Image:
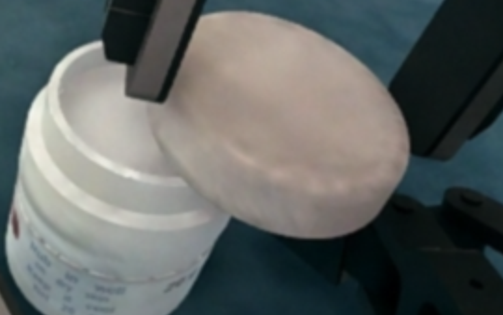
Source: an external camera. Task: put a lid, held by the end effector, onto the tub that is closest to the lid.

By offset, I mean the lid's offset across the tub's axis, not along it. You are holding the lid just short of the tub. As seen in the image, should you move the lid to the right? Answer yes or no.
No
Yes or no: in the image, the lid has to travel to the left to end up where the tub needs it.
Yes
